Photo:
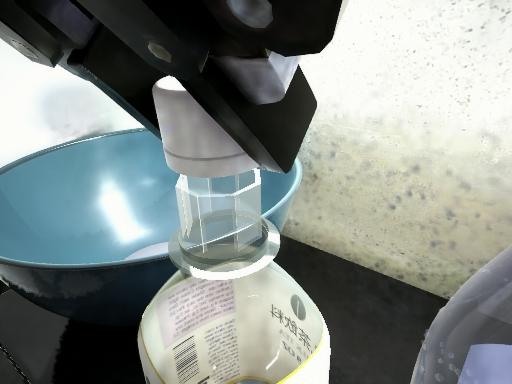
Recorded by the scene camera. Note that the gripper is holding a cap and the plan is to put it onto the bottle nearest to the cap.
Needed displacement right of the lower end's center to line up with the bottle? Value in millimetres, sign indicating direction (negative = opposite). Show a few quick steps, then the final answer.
Lower end at (221, 152), bottle at (219, 177)
Gap along the axis ≈ 6.5 mm
Pushed straight on, it lands at (223, 175)
Its miss has a component of 4.4 px right
Scale that way ≈ 3.67 px/mm
Offset = 4.4 / 3.67 = 1.2 mm
Answer: -1.2

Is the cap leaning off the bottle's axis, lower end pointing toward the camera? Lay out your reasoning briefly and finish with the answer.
Lower end at (221, 152)
10 mm back along its center line: (216, 116)
If it were straight, that would be at (219, 115)
The difference has a component of 0.5 px toward the camera
At about 0.96 px/mm, that's 0.5 / 0.96 = 0.5 mm
Its tail end leans asin(0.5 / 10) = 3° that way, so its lower end points away from the camera
Answer: no

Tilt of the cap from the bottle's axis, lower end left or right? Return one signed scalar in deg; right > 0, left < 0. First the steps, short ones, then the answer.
Lower end at (221, 152)
10 mm back along its center line: (216, 116)
If it were straight, that would be at (219, 115)
The difference has a component of 2.7 px left
At about 3.95 px/mm, that's 2.7 / 3.95 = 0.7 mm
Its tail end leans asin(0.7 / 10) = 4° that way, so its lower end points right
Answer: 4

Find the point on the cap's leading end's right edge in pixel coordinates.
(275, 145)

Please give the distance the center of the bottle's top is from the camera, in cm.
9.5 cm

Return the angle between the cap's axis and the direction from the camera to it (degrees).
67°

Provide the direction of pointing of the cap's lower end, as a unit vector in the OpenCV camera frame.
[0.08, 0.86, 0.50]

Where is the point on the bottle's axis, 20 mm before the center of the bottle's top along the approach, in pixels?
(213, 103)

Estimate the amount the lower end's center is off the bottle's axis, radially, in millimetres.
1.9 mm
